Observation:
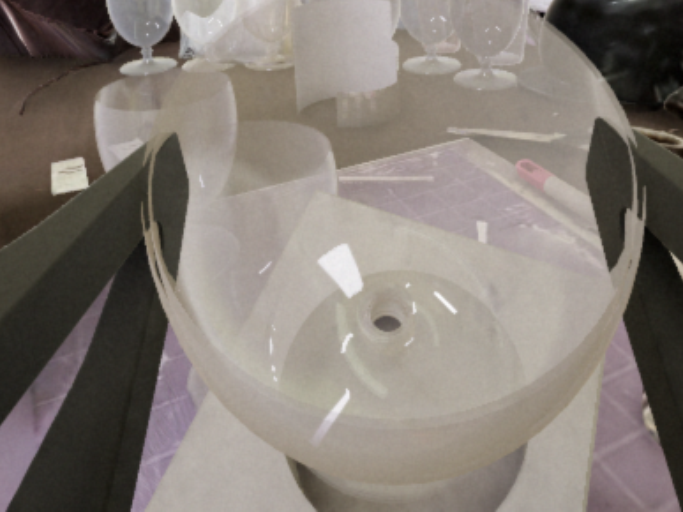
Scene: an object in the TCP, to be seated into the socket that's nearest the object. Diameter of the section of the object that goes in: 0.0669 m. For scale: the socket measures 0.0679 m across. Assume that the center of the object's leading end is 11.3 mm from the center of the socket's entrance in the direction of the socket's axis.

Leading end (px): (387, 346)
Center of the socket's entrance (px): (401, 389)
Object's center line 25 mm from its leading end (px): (387, 316)
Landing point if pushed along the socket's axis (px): (390, 363)
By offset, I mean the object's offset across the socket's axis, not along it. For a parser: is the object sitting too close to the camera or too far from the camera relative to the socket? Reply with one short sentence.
It is too far from the camera.
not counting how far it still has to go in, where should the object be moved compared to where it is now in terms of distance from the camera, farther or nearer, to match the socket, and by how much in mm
nearer, 7 mm
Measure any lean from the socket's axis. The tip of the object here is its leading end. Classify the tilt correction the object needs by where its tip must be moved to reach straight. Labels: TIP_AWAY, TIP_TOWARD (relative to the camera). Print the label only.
TIP_TOWARD
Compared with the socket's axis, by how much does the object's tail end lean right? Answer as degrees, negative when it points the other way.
3
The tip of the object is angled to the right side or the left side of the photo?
It is angled to the left side.
